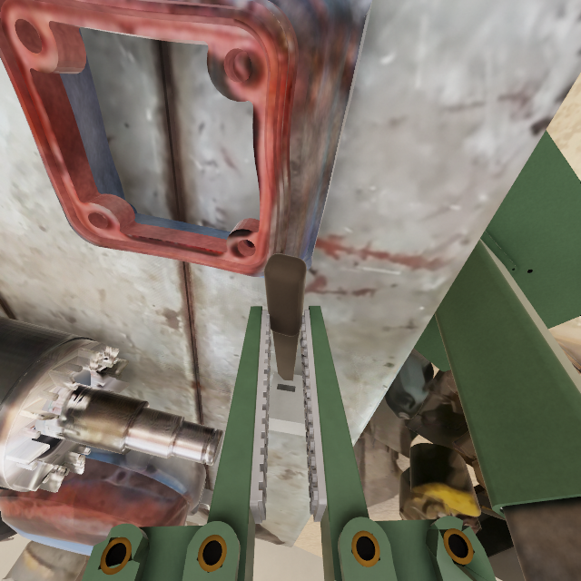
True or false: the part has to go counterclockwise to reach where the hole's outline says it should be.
True.

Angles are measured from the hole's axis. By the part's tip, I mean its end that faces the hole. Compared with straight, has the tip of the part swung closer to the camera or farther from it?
farther

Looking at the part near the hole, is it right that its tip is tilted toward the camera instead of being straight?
No

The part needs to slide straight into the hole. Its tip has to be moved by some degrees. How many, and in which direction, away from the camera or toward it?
5 degrees, toward the camera.

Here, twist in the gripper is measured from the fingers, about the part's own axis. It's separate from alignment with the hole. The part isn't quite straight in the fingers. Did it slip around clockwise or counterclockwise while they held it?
It slipped around clockwise, 17 degrees.

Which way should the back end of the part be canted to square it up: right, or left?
It should be canted left.
